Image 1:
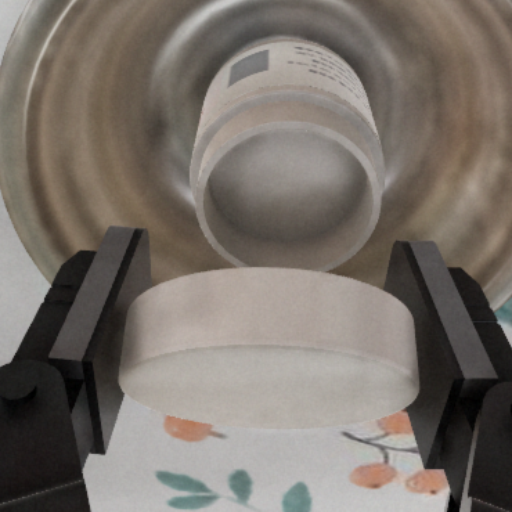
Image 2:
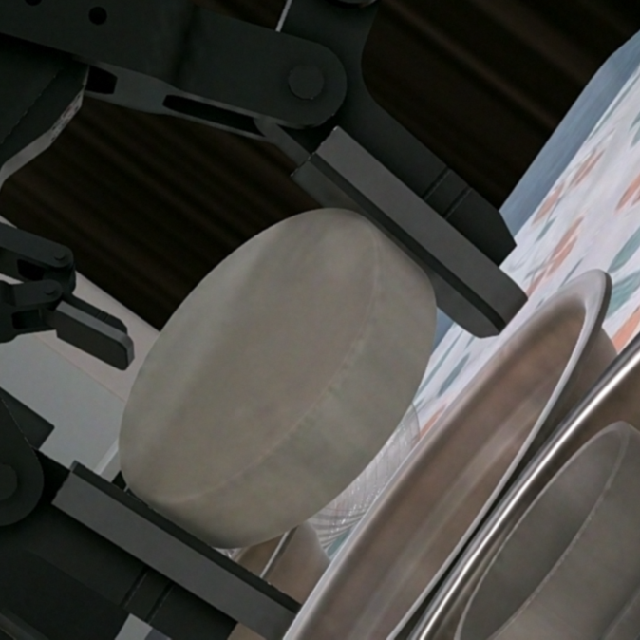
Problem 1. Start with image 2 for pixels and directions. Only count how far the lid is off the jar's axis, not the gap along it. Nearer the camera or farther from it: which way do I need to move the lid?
Farther from it.

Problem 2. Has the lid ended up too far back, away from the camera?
No

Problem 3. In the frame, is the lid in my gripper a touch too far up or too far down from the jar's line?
down

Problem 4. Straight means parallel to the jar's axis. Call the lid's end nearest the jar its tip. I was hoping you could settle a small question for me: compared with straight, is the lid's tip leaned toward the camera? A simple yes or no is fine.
No

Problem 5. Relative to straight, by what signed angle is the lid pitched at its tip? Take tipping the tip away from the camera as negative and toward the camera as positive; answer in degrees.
-26.2°

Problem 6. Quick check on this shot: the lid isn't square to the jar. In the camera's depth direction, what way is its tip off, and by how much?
Away from the camera, 26.2°
